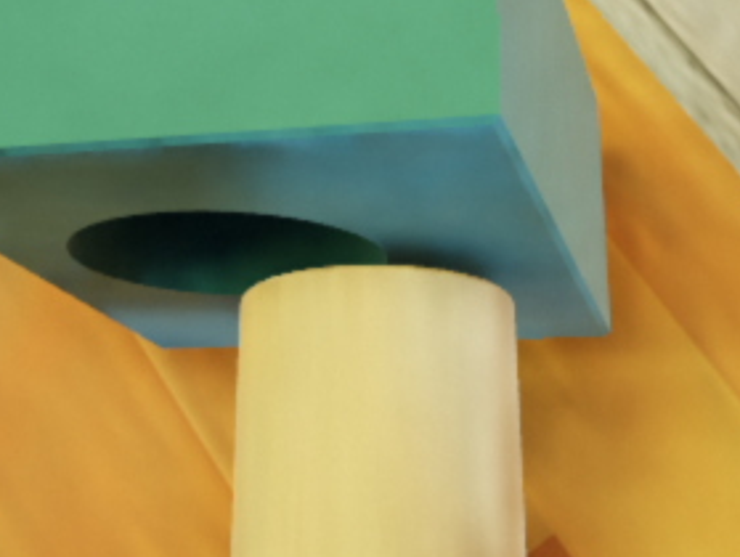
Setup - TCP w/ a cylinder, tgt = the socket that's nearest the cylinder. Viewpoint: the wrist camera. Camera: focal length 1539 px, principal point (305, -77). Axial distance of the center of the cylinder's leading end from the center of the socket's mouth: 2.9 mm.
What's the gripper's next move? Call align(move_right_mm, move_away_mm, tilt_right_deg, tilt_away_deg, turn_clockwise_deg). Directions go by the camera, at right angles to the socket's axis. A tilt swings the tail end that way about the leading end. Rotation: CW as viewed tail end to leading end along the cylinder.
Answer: align(-15.9, -4.2, -1, 1, 0)
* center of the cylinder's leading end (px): (376, 299)
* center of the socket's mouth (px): (227, 257)
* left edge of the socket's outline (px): (67, 251)
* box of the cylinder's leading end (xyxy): [240, 262, 513, 331]
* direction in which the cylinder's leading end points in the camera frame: [0.02, -0.88, 0.47]
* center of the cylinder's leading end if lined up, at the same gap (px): (225, 284)
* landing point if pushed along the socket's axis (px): (376, 272)
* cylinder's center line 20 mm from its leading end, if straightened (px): (374, 499)
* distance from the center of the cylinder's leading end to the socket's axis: 16 mm
